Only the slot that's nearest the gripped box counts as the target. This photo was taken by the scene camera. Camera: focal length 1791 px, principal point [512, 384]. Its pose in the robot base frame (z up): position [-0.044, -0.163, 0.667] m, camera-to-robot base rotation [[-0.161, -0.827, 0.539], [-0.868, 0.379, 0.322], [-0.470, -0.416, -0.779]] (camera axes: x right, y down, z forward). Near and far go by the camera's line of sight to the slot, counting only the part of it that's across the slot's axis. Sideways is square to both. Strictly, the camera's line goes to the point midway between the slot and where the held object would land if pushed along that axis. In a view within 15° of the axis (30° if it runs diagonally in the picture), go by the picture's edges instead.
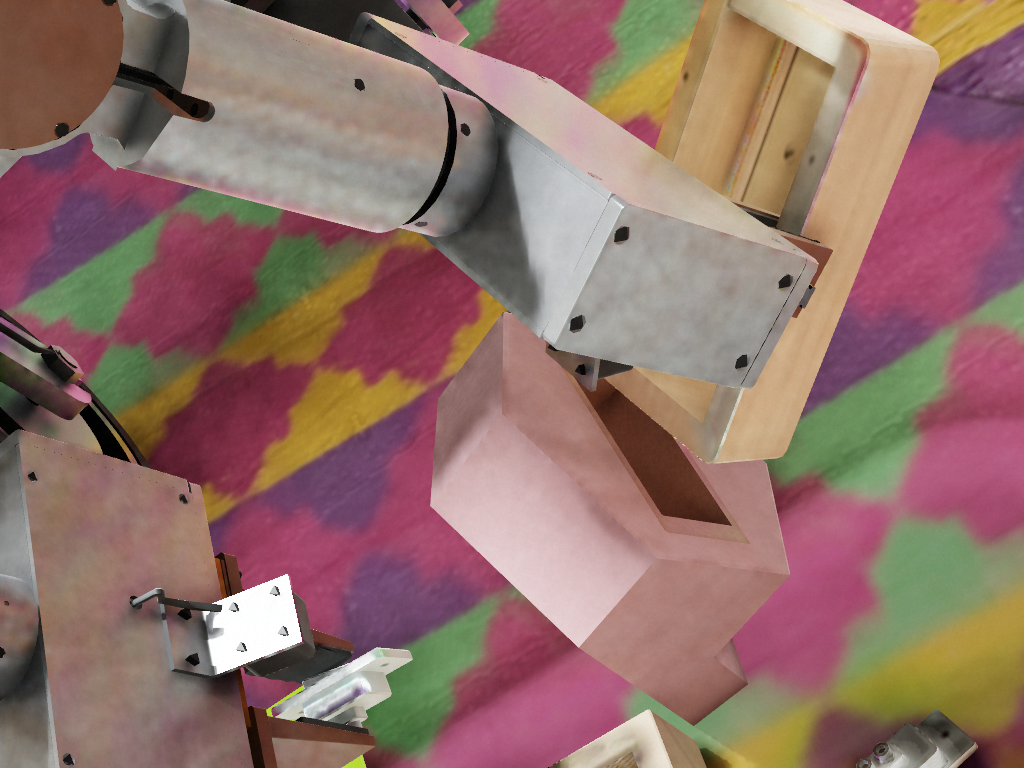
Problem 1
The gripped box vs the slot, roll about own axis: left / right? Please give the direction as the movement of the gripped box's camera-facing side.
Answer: Right
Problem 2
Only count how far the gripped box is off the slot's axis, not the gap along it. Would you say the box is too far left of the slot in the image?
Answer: No
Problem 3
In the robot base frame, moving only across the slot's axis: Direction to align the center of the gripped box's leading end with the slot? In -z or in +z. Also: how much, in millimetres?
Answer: +z, 2 mm
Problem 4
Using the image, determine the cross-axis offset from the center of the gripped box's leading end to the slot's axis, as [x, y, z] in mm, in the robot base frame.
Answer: [2.1, 1.4, 1.8]
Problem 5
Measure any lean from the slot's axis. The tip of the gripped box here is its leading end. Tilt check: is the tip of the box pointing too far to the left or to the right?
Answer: right
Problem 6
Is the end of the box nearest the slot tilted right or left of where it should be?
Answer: right
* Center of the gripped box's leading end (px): [679, 411]
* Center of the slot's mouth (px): [645, 439]
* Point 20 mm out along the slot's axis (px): [675, 403]
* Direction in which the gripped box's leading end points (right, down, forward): [-0.28, 0.87, 0.41]
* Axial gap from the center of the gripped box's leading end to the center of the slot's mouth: 18 mm
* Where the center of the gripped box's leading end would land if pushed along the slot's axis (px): [651, 444]
